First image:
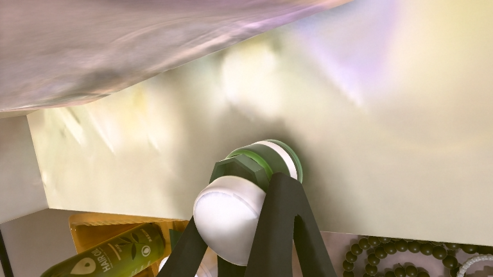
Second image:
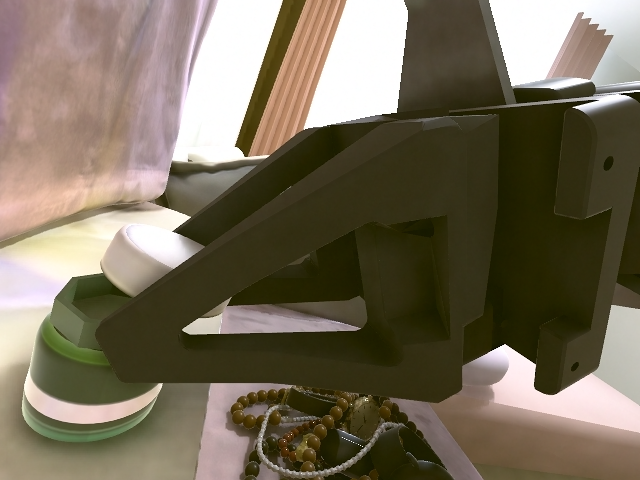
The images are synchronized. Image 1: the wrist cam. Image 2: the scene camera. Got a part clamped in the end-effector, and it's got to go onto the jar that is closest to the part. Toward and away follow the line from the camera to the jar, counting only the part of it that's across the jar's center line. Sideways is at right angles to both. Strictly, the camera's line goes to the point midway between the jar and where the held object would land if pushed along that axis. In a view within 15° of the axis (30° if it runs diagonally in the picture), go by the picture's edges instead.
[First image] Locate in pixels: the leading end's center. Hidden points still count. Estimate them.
(241, 214)
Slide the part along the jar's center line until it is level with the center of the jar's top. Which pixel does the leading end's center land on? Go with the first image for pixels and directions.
(248, 210)
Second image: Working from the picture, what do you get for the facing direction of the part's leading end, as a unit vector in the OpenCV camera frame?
[-0.50, 0.86, 0.08]
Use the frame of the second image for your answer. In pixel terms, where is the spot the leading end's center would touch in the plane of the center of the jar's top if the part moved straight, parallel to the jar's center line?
(164, 296)
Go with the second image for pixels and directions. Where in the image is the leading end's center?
(168, 283)
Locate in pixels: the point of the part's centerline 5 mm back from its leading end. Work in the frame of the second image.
(177, 267)
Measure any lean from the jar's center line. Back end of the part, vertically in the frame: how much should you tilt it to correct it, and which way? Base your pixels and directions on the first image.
10°, up
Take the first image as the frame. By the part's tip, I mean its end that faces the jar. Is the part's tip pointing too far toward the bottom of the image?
No
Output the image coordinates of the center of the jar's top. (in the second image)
(125, 296)
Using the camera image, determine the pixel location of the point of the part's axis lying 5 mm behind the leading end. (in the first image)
(234, 221)
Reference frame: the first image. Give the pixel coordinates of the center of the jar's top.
(234, 190)
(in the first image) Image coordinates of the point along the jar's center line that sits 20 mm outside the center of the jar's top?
(196, 209)
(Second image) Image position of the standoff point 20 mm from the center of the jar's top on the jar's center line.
(147, 220)
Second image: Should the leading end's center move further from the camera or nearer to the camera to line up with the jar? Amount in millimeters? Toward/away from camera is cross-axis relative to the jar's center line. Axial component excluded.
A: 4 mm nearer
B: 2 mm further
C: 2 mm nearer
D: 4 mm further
A
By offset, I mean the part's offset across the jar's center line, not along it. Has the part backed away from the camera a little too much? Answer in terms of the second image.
Yes
